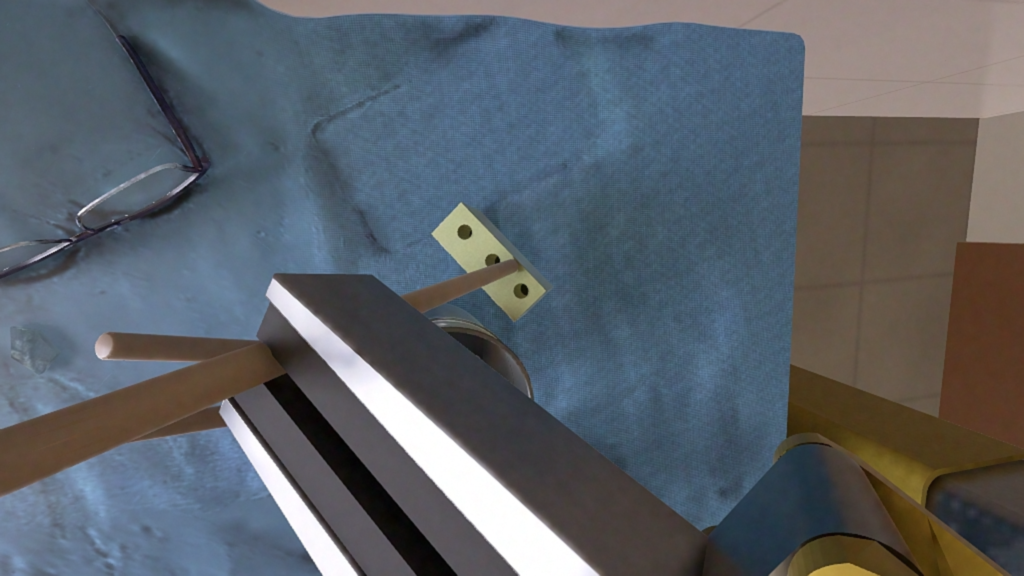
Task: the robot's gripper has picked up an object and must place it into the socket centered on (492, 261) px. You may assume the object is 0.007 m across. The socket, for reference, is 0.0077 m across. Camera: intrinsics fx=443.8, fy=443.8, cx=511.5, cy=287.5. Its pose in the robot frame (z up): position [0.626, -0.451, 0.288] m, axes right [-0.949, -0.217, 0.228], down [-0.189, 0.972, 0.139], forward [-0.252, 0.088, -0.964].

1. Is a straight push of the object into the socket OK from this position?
No. Swing the object's back end 6° right and 6° up in the image, pivoting on its leading end. Shift the object 10 mm left and 2 mm up in the image. Then slide it straight in.
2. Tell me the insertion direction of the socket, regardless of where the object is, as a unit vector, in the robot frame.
[-0.41, 0.00, -0.91]
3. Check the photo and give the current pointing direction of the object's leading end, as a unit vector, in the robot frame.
[-0.48, -0.13, -0.87]
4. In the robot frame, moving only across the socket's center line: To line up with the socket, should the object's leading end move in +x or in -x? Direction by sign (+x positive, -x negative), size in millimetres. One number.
9
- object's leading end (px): (511, 266)
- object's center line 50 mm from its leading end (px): (473, 280)
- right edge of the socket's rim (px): (500, 261)
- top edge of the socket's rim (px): (492, 253)
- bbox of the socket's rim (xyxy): [485, 253, 500, 269]
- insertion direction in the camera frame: [0.18, -0.05, 0.98]
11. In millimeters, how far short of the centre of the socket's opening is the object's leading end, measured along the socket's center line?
Can't tell exactly when looking along the axis: roughly 0 to 7 mm. A look from the side would help.
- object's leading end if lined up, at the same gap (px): (491, 261)
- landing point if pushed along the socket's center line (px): (512, 266)
